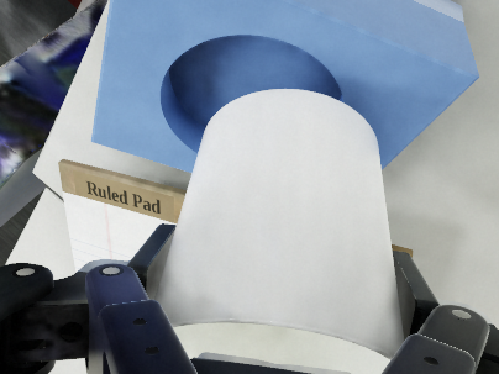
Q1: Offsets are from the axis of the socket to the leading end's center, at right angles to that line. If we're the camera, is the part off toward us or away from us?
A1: away from us
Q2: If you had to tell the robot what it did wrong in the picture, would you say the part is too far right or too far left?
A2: I'd say it's too far right.
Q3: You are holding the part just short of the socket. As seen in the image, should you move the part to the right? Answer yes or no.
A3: No
